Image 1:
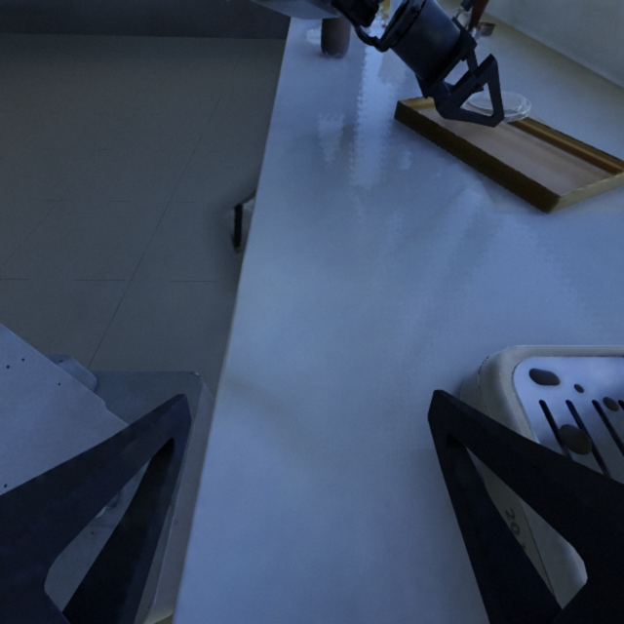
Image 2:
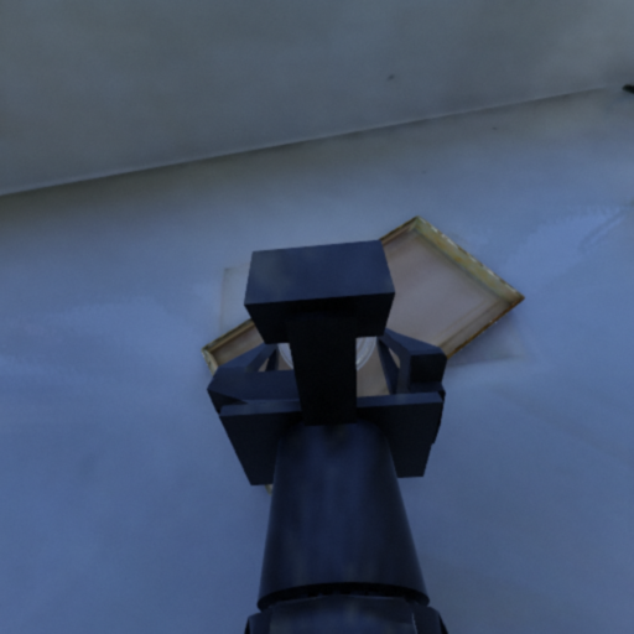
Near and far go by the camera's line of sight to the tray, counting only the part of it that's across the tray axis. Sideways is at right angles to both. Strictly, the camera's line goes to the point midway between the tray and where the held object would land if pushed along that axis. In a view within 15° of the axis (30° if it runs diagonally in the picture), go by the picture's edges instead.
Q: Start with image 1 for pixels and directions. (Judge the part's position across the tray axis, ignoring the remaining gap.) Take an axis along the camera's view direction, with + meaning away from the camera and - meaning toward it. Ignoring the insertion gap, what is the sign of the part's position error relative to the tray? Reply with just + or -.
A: +

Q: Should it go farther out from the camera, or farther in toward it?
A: Farther in toward the camera, 27.5 mm.

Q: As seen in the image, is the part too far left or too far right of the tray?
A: Too far left

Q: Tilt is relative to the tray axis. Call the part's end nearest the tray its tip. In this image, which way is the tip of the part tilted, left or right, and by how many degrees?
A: Right, 6 degrees

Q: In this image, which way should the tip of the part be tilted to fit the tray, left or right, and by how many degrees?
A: Left, 6 degrees

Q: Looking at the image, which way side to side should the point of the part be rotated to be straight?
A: Left
